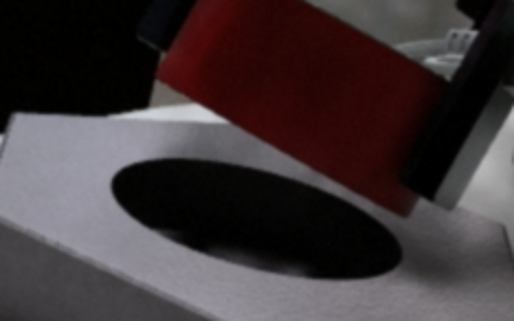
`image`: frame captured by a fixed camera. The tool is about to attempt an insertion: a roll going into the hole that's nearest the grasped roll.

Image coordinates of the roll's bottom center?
(279, 148)
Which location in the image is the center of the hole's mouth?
(256, 216)
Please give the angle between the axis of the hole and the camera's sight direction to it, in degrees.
71 degrees
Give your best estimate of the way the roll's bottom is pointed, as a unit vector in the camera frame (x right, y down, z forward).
[-0.49, 0.87, 0.03]
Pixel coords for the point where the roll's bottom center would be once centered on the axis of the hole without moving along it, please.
(273, 148)
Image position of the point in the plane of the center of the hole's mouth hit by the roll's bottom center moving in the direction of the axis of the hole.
(262, 216)
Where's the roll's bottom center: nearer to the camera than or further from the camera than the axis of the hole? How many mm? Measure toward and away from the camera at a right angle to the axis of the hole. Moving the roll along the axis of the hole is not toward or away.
Further, 0.4 mm
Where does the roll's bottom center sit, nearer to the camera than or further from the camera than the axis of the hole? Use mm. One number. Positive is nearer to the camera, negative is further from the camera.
-0.4
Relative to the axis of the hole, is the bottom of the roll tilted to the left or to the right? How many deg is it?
Left, 15 degrees
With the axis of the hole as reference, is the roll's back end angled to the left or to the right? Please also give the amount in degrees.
Right, 15 degrees
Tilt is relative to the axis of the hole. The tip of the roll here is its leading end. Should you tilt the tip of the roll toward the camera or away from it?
away
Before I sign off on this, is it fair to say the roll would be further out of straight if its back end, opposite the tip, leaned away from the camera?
Yes
